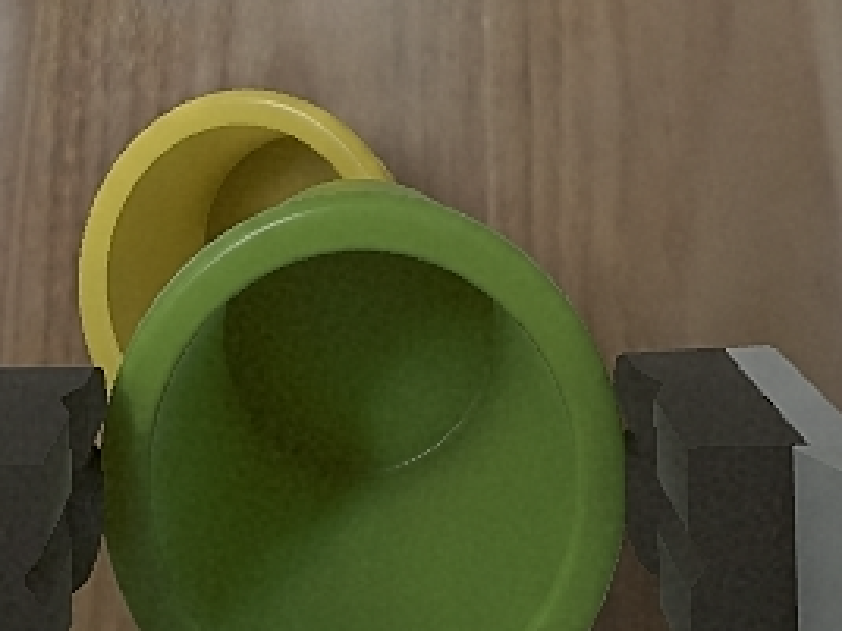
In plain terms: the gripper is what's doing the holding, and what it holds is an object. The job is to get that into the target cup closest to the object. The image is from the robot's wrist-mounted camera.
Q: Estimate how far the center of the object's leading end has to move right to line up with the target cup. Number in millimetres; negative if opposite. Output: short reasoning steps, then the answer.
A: Leading end at [360, 323], target cup at [235, 274]
Gap along the axis ≈ 5.9 mm
Pushed straight in, it lands at [370, 314]
Its miss has a component of 135.7 px right
Scale that way ≈ 6.41 px/mm
Offset = 135.7 / 6.41 = 21.2 mm
Final answer: -21.2
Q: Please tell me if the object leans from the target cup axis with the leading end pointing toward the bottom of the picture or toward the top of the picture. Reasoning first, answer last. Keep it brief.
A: Leading end at [360, 323]
30 mm back along its center line: [361, 440]
If it were straight, that would be at [290, 389]
The difference has a component of 49.1 px toward the bottom of the picture
At about 10.88 px/mm, that's 49.1 / 10.88 = 4.5 mm
Its rear end leans asin(4.5 / 30) = 9° that way, so its leading end points toward the top of the picture
Final answer: up
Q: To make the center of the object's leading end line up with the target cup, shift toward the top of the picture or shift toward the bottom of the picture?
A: up
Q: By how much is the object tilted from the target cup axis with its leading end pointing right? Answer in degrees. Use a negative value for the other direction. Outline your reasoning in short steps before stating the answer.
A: Leading end at [360, 323]
30 mm back along its center line: [361, 440]
If it were straight, that would be at [290, 389]
The difference has a component of 68.5 px right
At about 9.29 px/mm, that's 68.5 / 9.29 = 7.4 mm
Its rear end leans asin(7.4 / 30) = 14° that way, so its leading end points left
Final answer: -14
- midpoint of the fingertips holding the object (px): [361, 422]
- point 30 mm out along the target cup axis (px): [138, 318]
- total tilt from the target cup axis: 17°
